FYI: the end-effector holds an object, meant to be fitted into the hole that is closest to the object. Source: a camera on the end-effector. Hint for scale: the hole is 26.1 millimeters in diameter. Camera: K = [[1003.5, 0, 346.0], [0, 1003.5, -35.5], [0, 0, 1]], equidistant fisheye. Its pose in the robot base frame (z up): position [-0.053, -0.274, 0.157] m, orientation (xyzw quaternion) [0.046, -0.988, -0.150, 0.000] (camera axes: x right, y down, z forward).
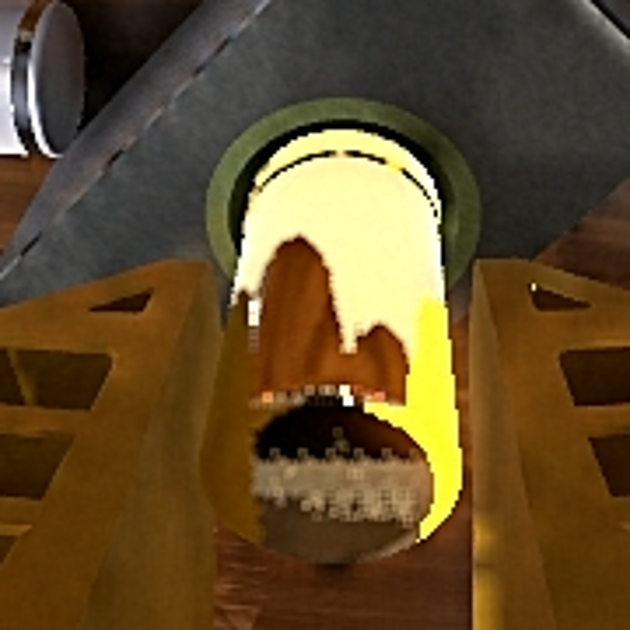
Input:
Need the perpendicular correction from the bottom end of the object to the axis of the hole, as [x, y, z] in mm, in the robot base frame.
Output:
[-0.1, 2.0, 0.0]

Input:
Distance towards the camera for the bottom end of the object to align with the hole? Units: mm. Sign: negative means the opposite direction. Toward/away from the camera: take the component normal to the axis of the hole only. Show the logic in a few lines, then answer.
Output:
Leading end at x=343, y=214, hole at x=343, y=222
Gap along the axis ≈ 1.4 mm
Pushed straight in, it lands at x=343, y=207
Its miss has a component of 14.7 px closer to the camera
Scale that way ≈ 7.49 px/mm
Offset = 14.7 / 7.49 = 2.0 mm
Answer: -2.0

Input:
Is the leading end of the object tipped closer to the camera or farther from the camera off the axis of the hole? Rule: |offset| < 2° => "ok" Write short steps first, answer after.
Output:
Leading end at x=343, y=214
30 mm back along its center line: x=335, y=396
If it were straight, that would be at x=337, y=393
The difference has a component of 2.7 px farther from the camera
At about 8.47 px/mm, that's 2.7 / 8.47 = 0.3 mm
Its rear end leans asin(0.3 / 30) = 1° that way, so its leading end points closer to the camera
Answer: ok

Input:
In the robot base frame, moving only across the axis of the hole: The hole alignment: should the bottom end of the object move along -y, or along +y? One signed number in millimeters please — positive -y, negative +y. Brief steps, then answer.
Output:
Move right ≈ 0.0 mm, along [-1.00, -0.06, 0.00]
Move farther from the camera ≈ 2.0 mm, along [-0.06, 1.00, 0.00]
y: 0.0 × -0.06 + 2.0 × 1.0 = 2.0 mm
Answer: -2.0

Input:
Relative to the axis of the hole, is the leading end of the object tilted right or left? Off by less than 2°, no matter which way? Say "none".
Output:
none

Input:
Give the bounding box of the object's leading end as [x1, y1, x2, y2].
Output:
[248, 131, 438, 290]

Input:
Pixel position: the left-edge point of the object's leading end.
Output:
x=248, y=210

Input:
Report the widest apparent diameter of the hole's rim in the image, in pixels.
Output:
230

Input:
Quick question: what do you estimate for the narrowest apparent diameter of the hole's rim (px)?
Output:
193
